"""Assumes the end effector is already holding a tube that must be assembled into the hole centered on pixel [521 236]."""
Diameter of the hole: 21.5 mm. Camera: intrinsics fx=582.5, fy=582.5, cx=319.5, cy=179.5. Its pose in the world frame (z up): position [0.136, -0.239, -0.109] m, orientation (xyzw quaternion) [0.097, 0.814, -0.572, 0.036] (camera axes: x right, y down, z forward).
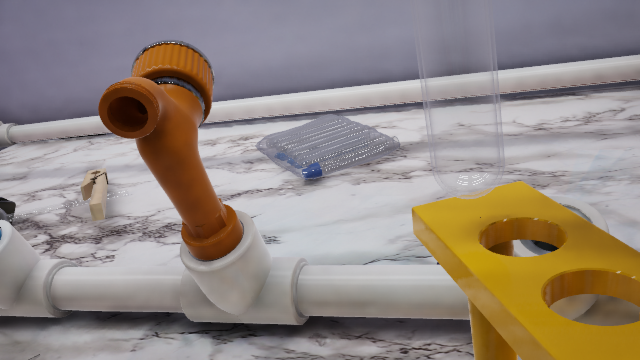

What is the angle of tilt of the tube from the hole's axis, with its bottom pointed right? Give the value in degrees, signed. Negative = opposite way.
+1
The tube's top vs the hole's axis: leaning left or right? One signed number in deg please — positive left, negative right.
+1
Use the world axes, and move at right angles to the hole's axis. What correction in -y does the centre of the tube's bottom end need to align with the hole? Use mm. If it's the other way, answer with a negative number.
-11.1
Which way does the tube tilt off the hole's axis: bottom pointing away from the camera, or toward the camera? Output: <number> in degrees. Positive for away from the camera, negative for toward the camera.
+1
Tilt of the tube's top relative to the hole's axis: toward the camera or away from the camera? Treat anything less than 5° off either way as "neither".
neither
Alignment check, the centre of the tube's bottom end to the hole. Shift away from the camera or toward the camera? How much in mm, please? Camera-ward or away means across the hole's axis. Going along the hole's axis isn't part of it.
Toward, 7.1 mm
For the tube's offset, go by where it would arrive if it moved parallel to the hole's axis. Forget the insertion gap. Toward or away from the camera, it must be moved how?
Toward the camera
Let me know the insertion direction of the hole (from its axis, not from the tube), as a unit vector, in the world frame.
[0.00, 0.00, -1.00]
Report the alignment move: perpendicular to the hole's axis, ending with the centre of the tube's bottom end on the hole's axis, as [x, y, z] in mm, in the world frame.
[-9.1, 11.1, 0.0]
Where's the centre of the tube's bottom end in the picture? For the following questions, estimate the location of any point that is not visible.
(470, 195)
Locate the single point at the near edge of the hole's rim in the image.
(524, 256)
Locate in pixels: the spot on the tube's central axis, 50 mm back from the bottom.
(451, 14)
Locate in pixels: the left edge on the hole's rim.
(478, 237)
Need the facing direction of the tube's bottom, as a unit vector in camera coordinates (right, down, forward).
[0.19, 0.92, 0.36]
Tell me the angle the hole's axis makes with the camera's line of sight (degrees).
62°
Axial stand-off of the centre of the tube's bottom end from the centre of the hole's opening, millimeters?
9.5 mm
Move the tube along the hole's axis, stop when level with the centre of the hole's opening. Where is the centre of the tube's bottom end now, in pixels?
(473, 226)
